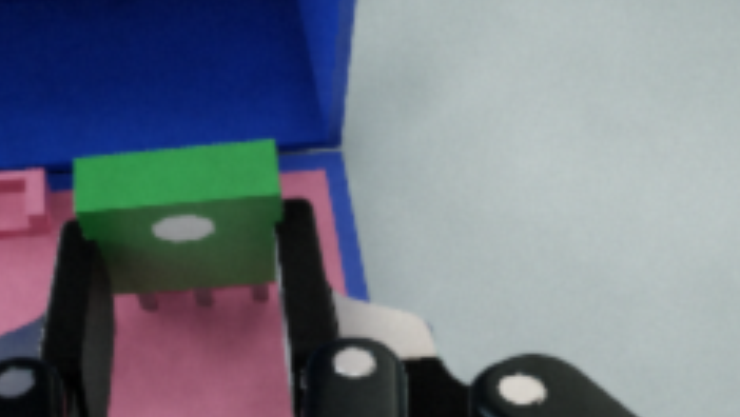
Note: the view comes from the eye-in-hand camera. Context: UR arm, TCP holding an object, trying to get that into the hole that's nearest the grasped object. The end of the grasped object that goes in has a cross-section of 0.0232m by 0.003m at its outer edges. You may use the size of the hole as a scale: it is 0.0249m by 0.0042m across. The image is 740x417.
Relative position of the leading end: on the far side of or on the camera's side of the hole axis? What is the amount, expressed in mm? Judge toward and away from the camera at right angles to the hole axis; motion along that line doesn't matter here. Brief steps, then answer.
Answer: Leading end at [206, 305], hole at [224, 278]
Gap along the axis ≈ 1.4 mm
Pushed straight in, it lands at [206, 307]
Its miss has a component of 29.5 px towards the camera
Scale that way ≈ 5.21 px/mm
Offset = 29.5 / 5.21 = 5.7 mm
Answer: 5.7 mm to the camera's side

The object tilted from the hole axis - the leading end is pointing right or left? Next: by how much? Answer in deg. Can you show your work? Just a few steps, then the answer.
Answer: Leading end at [206, 305]
50 mm back along its center line: [177, 187]
If it were straight, that would be at [205, 188]
The difference has a component of 27.5 px left
At about 6.75 px/mm, that's 27.5 / 6.75 = 4.1 mm
Its tail end leans asin(4.1 / 50) = 5° that way, so its leading end points right
Answer: 5° right

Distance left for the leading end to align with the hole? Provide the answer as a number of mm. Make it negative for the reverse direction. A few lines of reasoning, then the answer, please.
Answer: Leading end at [206, 305], hole at [224, 278]
Gap along the axis ≈ 1.4 mm
Pushed straight in, it lands at [206, 307]
Its miss has a component of 17.3 px left
Scale that way ≈ 5.42 px/mm
Offset = 17.3 / 5.42 = 3.2 mm
Answer: -3.2
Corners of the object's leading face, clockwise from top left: [147, 305], [265, 295], [266, 305], [148, 315]
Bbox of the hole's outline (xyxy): [158, 263, 290, 294]
